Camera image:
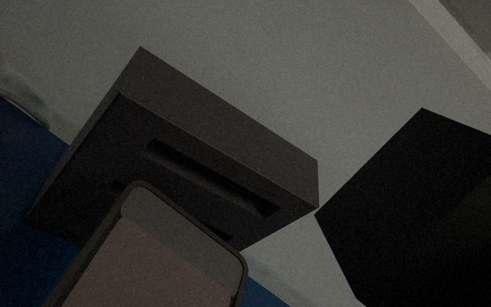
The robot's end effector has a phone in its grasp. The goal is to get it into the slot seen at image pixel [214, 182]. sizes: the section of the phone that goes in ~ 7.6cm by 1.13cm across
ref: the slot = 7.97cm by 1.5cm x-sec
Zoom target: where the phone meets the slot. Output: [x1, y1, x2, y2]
[20, 37, 290, 307]
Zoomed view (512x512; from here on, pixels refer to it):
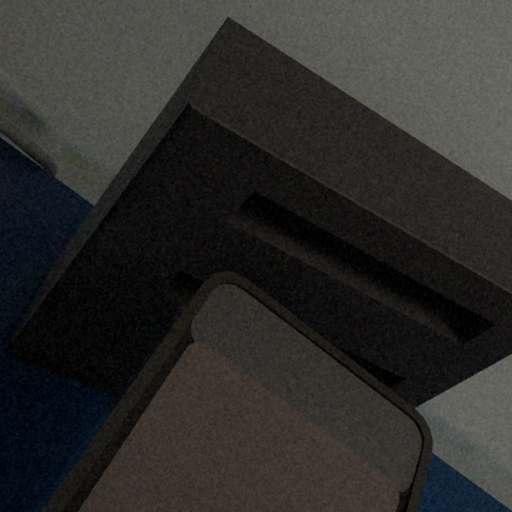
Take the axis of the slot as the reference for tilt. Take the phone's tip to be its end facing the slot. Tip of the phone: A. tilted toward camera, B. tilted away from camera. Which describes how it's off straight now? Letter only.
B
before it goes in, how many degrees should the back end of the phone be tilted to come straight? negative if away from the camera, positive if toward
-11.5°
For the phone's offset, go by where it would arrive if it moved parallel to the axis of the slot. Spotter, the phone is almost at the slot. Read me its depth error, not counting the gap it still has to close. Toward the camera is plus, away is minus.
-15.3 mm
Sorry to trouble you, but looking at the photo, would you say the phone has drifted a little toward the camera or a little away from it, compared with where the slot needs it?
away
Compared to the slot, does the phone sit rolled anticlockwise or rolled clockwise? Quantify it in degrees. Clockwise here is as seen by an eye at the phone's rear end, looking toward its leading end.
Clockwise, 0.8°
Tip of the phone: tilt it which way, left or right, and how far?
9.5° to the left
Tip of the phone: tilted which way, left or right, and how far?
9.5° to the right
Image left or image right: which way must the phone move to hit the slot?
Image right
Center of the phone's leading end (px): (322, 355)
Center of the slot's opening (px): (368, 275)
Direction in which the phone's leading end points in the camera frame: [0.21, -0.56, 0.81]
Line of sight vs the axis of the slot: 52.6°
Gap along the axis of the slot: 17.9 mm
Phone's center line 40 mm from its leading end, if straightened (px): (292, 499)
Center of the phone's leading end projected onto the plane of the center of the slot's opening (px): (333, 302)
